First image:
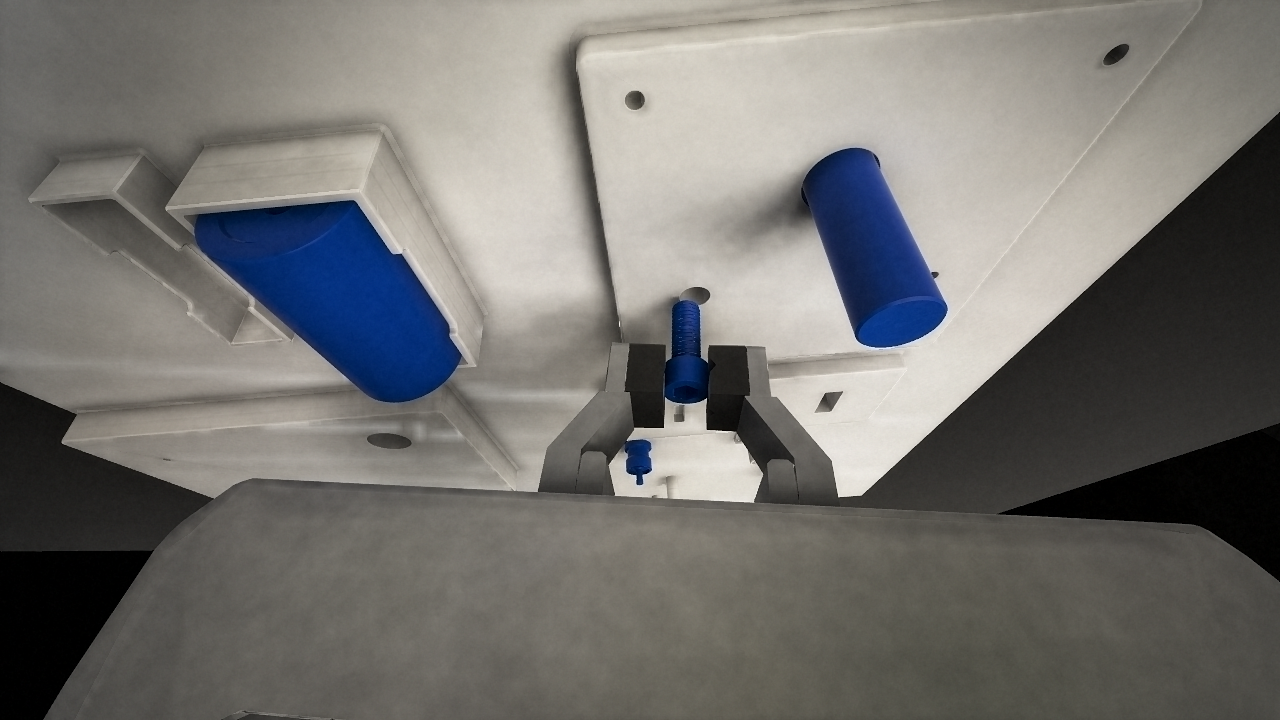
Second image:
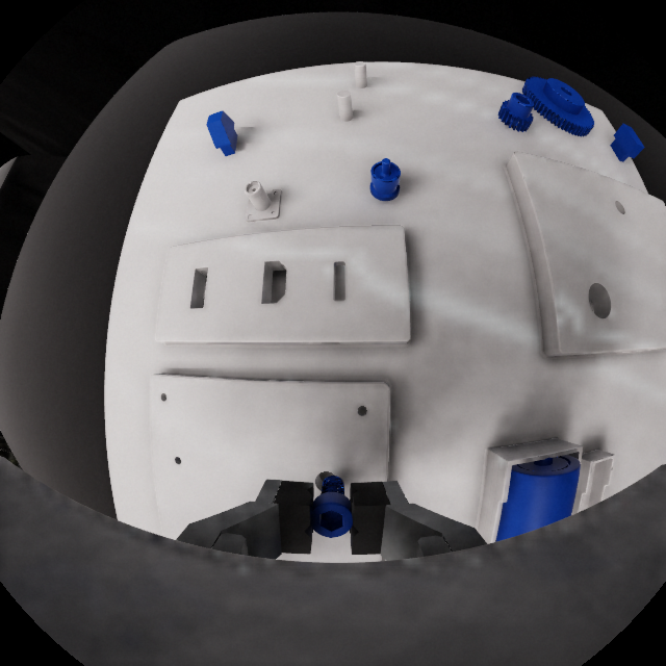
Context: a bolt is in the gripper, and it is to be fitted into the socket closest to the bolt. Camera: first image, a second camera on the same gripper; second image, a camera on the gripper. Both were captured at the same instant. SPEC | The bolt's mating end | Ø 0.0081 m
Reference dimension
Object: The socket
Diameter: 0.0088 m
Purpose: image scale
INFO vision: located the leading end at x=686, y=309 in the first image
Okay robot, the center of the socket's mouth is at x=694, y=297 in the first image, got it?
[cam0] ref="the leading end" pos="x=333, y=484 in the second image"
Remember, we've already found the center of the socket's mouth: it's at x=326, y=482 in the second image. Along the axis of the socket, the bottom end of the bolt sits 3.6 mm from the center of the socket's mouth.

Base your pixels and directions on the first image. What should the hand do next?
Swing the bolt's rear end 6 deg to the right and 2 deg further from the camera, pivoting on its leading end. Move the bolt 3 mm to the right. Then push it straight in.
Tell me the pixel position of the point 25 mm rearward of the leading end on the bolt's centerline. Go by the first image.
x=686, y=382
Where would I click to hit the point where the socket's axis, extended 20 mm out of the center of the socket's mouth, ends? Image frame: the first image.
x=703, y=353
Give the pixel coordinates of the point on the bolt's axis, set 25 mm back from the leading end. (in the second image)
x=331, y=515
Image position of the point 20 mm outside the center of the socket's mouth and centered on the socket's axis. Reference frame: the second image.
x=317, y=503
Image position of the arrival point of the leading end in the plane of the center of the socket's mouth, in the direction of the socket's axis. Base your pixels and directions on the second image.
x=334, y=481
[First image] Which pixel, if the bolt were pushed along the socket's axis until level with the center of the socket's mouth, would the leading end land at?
x=684, y=299
